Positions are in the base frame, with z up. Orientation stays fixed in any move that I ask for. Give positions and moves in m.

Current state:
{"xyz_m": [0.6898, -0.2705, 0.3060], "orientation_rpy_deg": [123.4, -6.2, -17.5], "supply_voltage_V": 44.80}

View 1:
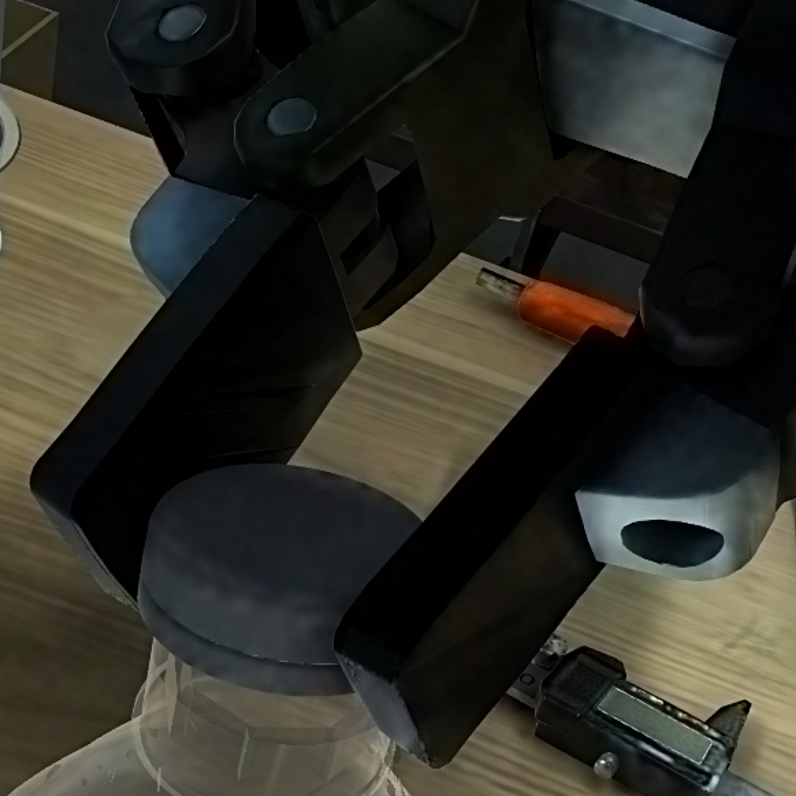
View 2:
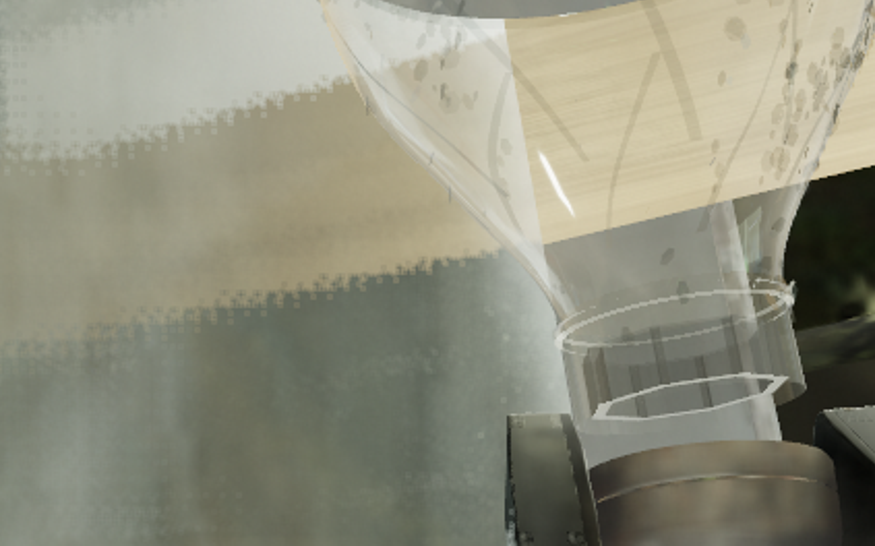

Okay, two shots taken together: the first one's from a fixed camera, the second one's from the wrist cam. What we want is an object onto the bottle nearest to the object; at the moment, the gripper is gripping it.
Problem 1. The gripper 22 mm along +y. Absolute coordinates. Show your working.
Now at [0.6898, -0.2705, 0.3060]
Move by [0.0000, 0.0220, 0.0000]
x: 0.6898 + 0.0000 = 0.6898
y: -0.2705 + 0.0220 = -0.2485
z: 0.3060 + 0.0000 = 0.3060
Answer: [0.6898, -0.2485, 0.3060]
